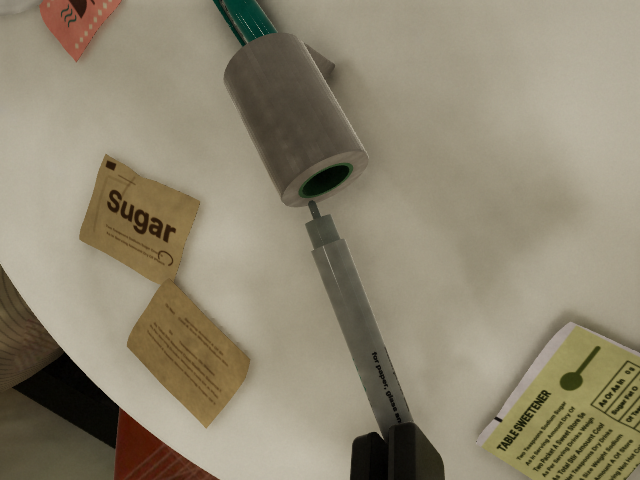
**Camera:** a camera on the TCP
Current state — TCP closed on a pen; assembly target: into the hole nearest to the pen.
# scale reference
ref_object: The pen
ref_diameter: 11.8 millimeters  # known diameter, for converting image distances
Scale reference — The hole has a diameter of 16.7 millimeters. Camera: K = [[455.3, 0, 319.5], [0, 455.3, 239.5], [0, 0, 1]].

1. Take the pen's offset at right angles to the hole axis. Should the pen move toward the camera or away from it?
toward
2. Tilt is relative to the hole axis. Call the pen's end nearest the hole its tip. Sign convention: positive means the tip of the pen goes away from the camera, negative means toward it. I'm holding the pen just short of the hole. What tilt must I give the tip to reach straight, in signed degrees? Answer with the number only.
11
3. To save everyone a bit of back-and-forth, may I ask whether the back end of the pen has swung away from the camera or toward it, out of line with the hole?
Away
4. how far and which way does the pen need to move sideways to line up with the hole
7 mm right
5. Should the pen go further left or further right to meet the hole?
right
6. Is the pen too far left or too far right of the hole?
left
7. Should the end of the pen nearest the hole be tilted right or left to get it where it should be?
left
